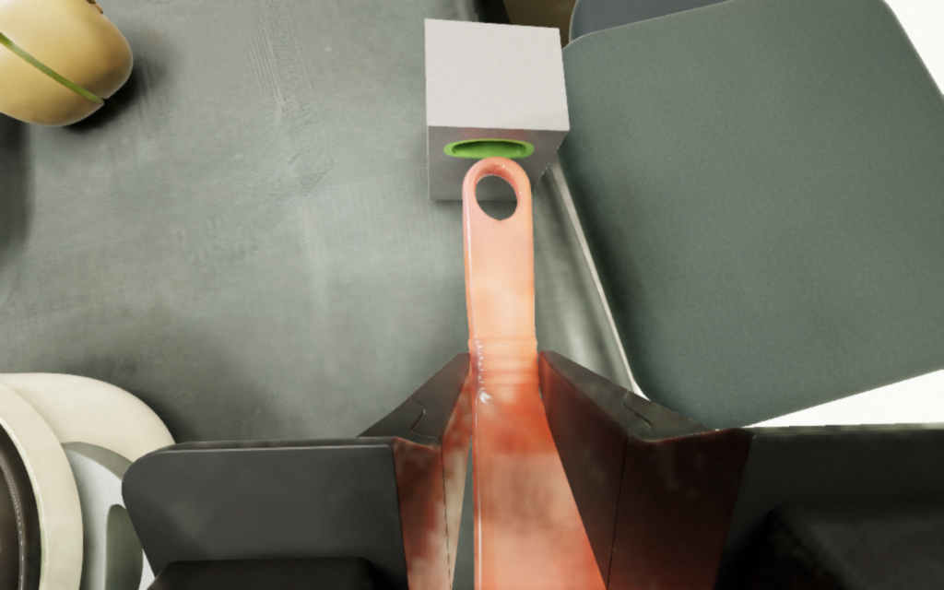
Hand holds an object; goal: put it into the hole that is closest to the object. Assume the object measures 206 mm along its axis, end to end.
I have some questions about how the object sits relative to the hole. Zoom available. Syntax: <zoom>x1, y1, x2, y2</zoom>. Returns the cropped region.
<zoom>370, 100, 670, 400</zoom>
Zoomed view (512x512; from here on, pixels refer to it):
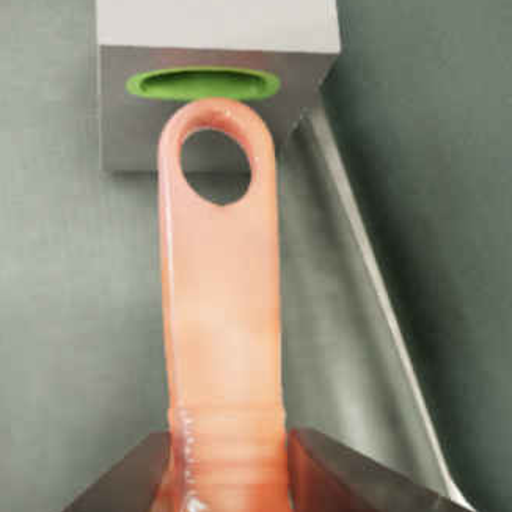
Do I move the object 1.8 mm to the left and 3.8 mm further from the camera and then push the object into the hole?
Not yet. That move goes the wrong way. Tilt the object's back end 2.1° further from the camera, pivoting on its leading end. Move the object 1.8 mm to the left and 3.8 mm nearer to the camera. Then guide it straight in.
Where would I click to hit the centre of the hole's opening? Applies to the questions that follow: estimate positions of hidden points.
[203, 85]
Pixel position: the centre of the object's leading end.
[213, 103]
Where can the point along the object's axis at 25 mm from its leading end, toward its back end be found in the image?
[222, 213]
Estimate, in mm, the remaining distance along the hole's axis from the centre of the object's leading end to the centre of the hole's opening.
2.1 mm
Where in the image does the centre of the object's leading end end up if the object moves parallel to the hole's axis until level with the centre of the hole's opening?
[213, 94]
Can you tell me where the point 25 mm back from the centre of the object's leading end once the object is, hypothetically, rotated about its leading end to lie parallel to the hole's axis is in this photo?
[220, 215]
